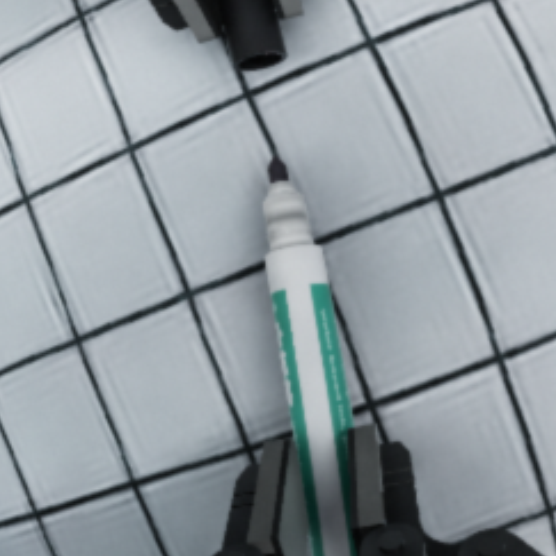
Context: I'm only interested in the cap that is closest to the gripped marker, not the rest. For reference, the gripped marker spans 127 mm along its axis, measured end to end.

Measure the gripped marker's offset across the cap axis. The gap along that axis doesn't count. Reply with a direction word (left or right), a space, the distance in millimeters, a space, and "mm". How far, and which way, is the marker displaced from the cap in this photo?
left 1.9 mm
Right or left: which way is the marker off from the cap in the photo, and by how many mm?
Left, 1.9 mm
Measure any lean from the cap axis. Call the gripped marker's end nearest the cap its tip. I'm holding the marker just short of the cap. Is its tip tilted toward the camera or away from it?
Away from the camera.
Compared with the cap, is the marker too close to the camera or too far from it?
Too close
